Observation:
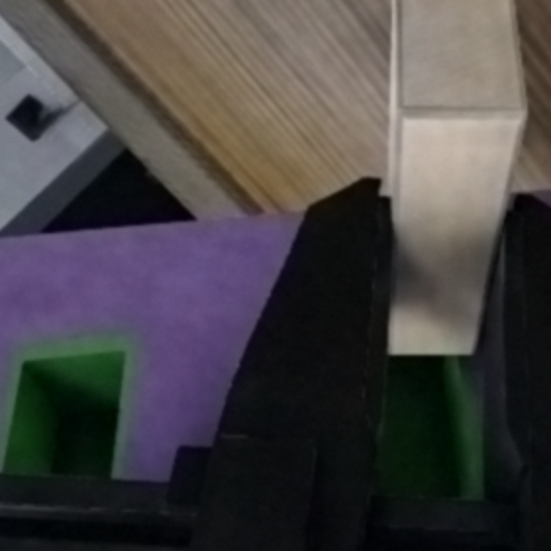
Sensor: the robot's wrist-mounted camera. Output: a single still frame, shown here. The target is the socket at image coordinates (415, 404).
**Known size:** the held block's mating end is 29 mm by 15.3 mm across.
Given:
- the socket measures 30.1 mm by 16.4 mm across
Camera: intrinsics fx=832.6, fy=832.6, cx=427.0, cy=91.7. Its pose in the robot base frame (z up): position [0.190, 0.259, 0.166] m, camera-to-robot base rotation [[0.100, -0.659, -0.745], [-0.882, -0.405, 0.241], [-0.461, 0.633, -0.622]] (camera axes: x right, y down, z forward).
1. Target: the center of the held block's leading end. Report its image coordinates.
(428, 279)
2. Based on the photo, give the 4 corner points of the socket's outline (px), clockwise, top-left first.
(357, 325), (450, 315), (482, 494), (375, 509)
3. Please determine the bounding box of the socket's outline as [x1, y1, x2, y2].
[357, 315, 482, 509]
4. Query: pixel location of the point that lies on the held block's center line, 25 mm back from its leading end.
(438, 196)
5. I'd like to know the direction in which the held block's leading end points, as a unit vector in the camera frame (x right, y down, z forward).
[-0.06, 0.68, 0.73]
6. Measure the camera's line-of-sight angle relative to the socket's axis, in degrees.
23
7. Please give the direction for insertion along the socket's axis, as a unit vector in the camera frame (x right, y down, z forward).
[-0.05, 0.68, 0.73]
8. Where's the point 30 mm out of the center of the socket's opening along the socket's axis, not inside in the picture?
(424, 314)
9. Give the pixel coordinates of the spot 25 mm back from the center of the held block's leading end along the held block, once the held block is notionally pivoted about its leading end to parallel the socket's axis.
(437, 196)
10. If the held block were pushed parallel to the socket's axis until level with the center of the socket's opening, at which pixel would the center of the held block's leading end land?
(427, 289)
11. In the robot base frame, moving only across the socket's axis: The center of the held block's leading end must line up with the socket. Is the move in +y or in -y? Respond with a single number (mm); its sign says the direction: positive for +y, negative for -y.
-7.9
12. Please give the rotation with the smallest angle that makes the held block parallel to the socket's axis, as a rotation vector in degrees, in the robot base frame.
[0, 0, 0]
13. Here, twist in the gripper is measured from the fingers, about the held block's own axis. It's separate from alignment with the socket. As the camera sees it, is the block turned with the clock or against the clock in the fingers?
against
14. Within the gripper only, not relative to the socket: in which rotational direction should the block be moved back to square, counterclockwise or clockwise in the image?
Clockwise
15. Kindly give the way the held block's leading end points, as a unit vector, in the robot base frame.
[-1.00, -0.05, 0.00]
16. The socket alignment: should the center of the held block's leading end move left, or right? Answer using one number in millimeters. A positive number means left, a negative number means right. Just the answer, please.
0.1
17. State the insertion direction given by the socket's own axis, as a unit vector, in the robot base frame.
[-1.00, -0.06, 0.00]
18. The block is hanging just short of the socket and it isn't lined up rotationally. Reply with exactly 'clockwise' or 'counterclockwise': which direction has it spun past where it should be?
clockwise
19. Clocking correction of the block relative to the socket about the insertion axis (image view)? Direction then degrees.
CCW 7 deg
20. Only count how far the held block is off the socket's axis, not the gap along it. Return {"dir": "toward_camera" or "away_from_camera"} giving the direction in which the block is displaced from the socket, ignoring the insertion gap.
{"dir": "away_from_camera"}
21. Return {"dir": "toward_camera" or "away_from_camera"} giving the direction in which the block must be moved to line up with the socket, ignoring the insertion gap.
{"dir": "toward_camera"}
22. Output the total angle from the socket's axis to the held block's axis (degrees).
0
